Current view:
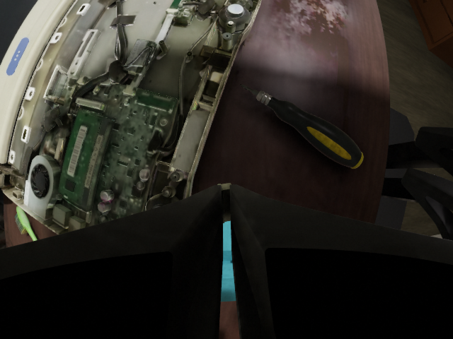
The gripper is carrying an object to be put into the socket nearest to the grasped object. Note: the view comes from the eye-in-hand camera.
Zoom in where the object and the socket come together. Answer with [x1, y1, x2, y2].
[180, 140, 320, 280]
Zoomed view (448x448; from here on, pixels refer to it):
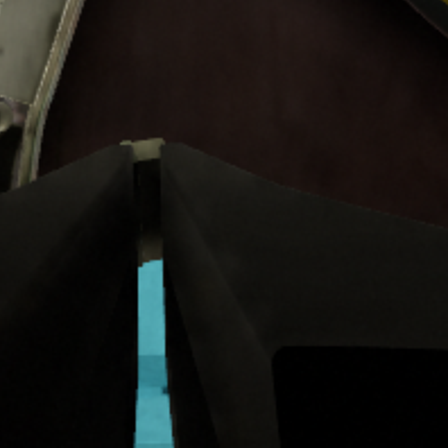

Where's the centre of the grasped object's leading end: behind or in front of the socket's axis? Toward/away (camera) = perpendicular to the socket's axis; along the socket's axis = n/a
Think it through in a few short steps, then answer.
Leading end at [149, 254], socket at [157, 375]
Gap along the axis ≈ 31.1 mm
Pushed straight in, it lands at [157, 382]
Its miss has a component of 7.5 px toward the viewer
Scale that way ≈ 4.95 px/mm
Offset = 7.5 / 4.95 = 1.5 mm
Final answer: in front

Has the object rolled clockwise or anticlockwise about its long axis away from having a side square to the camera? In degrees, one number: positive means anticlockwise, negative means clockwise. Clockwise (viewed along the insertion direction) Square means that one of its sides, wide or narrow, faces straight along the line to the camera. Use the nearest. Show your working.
Across its leading end, its midline runs from [130, 257] to [168, 250]
Square to the camera, that would run from [130, 254] to [168, 253]
So it's rolled about 11° anticlockwise
Final answer: 11

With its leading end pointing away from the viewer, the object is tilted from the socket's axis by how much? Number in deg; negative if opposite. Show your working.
If it were straight, the object would be seen about 44° from end-on
It's seen about 42° from end-on
Its rear end leans 44 - 42 = 2° toward the viewer, so its leading end points away from the viewer
Final answer: 2

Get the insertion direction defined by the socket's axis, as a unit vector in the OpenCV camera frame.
[0.04, 0.85, 0.53]

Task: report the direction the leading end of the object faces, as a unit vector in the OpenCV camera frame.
[0.02, 0.83, 0.56]
